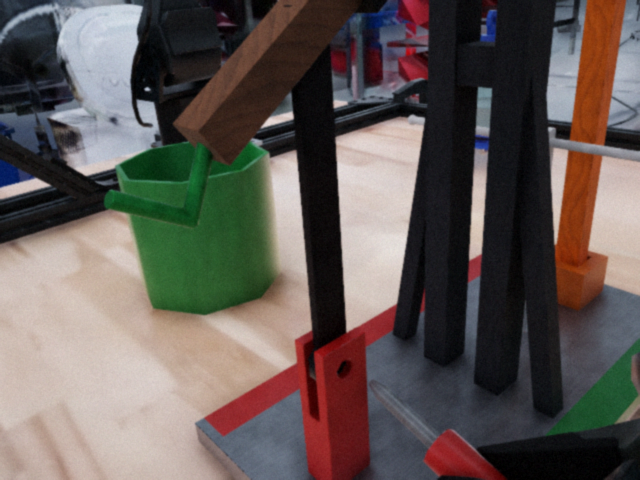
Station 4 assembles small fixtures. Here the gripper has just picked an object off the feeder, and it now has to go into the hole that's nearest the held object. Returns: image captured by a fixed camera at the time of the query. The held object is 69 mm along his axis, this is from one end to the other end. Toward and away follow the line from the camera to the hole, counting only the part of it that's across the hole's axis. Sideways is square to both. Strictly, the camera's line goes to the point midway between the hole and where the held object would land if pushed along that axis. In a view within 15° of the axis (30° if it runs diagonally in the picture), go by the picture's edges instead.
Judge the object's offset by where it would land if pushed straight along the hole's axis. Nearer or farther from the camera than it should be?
farther
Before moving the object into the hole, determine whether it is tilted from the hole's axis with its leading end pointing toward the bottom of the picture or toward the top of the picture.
up
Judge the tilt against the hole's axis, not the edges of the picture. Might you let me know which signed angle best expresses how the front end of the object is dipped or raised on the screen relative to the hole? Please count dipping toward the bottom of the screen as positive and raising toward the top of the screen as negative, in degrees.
-10.4°
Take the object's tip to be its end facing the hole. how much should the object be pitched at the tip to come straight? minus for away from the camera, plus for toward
-11.4°
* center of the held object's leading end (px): (370, 381)
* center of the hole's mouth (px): (346, 370)
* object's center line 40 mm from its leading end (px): (454, 459)
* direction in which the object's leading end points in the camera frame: [-0.65, -0.51, 0.57]
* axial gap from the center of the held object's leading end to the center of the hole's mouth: 8.2 mm
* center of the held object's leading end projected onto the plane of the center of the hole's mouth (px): (355, 372)
